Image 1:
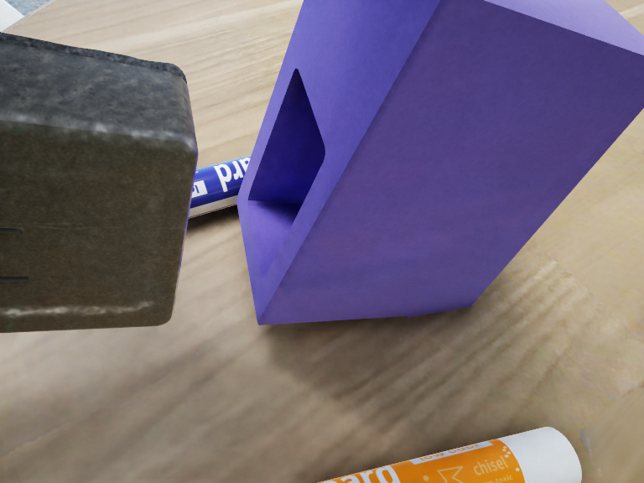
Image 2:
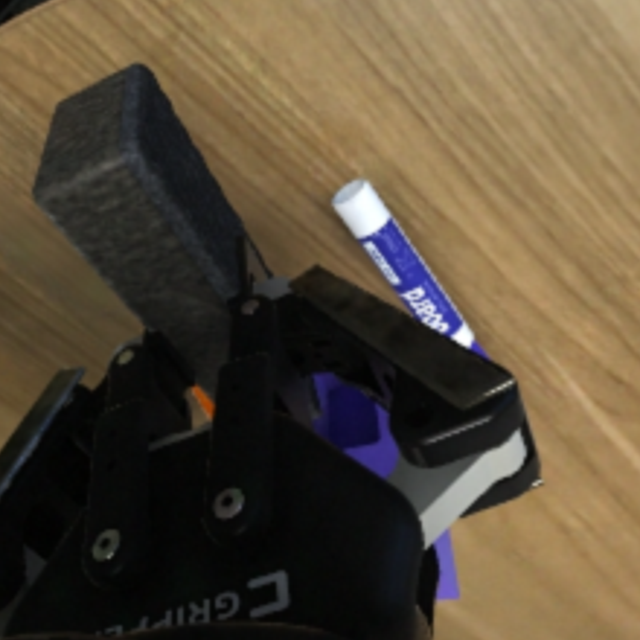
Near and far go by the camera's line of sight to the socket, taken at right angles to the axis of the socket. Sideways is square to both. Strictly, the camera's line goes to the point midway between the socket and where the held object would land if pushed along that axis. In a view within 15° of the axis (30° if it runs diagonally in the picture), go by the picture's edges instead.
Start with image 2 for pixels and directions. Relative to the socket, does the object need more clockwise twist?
Yes.
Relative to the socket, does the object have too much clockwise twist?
No.
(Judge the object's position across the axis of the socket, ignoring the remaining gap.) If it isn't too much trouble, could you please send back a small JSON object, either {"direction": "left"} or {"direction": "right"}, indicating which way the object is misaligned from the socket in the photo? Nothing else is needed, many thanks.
{"direction": "left"}
